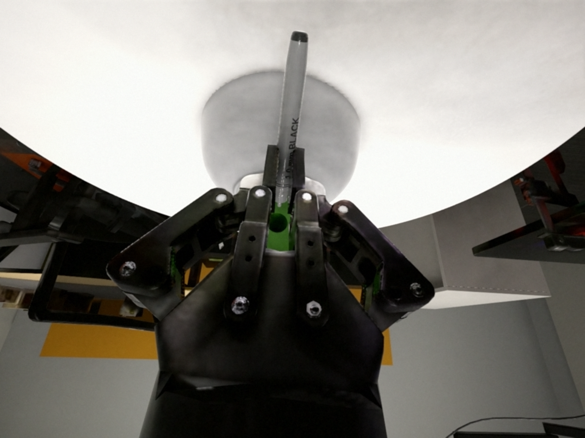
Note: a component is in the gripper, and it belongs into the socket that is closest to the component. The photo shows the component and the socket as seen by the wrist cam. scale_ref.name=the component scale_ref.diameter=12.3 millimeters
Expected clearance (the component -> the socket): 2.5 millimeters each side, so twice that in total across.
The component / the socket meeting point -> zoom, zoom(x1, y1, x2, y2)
zoom(210, 130, 340, 260)
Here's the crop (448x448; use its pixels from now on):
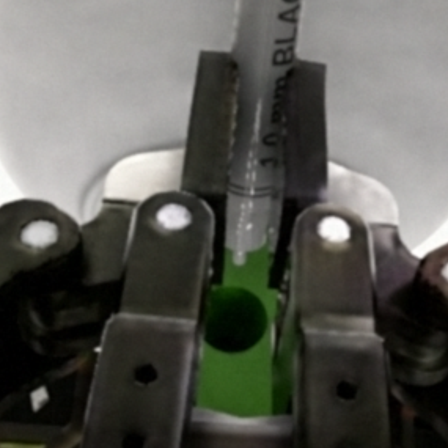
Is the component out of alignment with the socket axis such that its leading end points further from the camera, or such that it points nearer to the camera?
Nearer
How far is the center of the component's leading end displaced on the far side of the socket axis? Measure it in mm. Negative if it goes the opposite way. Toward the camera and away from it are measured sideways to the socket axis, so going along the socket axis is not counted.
+0.1
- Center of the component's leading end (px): (238, 264)
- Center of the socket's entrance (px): (231, 319)
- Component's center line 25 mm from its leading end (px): (251, 158)
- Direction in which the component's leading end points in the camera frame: [-0.13, 0.78, 0.62]
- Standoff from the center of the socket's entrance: 30.0 mm
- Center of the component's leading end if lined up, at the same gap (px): (238, 264)
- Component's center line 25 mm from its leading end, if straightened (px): (245, 204)
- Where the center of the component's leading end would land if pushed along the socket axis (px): (231, 318)
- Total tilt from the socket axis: 28°
